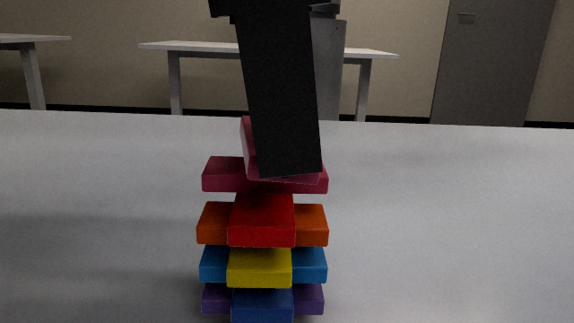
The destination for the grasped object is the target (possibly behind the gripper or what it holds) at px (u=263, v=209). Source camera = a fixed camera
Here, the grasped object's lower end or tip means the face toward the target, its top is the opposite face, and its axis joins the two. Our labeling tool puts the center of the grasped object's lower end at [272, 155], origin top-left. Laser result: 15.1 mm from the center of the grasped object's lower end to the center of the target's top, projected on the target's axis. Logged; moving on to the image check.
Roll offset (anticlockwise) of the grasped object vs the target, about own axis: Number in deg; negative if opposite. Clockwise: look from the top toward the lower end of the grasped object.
9

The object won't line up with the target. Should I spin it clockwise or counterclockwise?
Spin it 9° clockwise.

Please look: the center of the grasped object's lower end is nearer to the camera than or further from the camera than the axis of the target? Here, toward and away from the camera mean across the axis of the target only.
Further

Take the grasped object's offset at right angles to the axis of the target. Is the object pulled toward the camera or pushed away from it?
pushed

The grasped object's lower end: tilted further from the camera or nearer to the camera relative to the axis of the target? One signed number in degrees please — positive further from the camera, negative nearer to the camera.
1

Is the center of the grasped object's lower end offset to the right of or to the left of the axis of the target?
Right

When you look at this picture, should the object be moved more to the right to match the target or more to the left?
left

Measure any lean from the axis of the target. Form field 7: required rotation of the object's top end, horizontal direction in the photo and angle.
Left, 6°

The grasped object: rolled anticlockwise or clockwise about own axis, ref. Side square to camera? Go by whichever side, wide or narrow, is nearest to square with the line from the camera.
Anticlockwise
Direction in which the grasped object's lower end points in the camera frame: [-0.15, 0.93, 0.34]
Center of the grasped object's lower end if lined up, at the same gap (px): [264, 163]
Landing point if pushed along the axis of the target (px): [271, 198]
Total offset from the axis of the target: 8.7 mm
